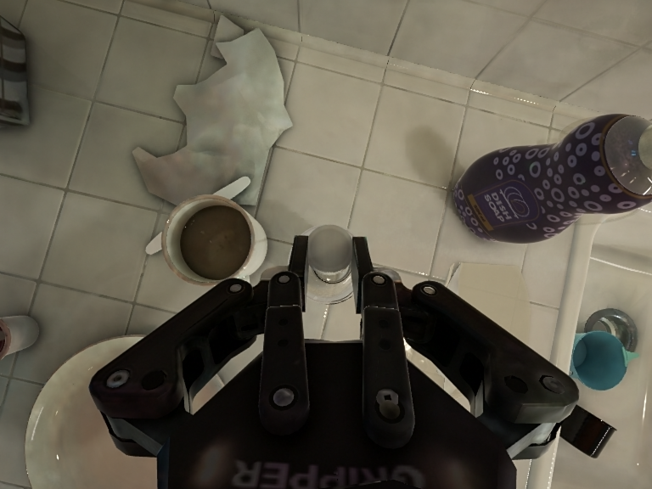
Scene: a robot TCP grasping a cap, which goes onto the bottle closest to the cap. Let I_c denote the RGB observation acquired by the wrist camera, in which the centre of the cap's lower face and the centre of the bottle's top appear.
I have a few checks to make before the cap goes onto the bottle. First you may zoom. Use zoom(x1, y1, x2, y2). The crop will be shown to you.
zoom(270, 220, 370, 320)
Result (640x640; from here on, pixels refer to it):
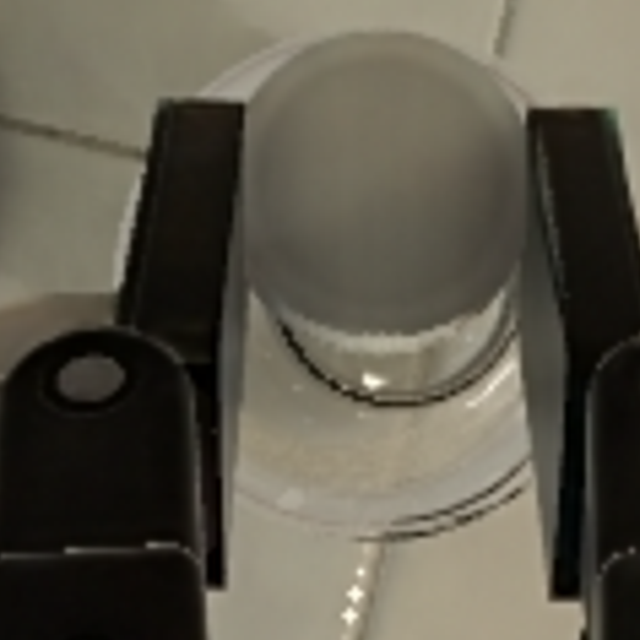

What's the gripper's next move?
Tilt the cap's tail end 6° down in the image, pivoting on its leading end. Move the cap 4.0 mm right and 6.3 mm down in the image. Then push it straight on.
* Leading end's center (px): (376,203)
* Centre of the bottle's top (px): (401,278)
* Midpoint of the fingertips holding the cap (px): (378,209)
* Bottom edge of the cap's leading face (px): (377,355)
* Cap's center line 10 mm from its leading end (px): (380,185)
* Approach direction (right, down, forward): [-0.05, 0.06, 1.00]
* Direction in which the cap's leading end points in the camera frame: [-0.03, 0.17, 0.99]

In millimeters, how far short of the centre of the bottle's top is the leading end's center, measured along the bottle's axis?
Hard to tell when looking along the axis: about 11 to 33 mm. A side view would help.
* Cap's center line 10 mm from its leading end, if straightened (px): (383,198)
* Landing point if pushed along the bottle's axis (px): (360,214)
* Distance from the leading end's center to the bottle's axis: 7.4 mm
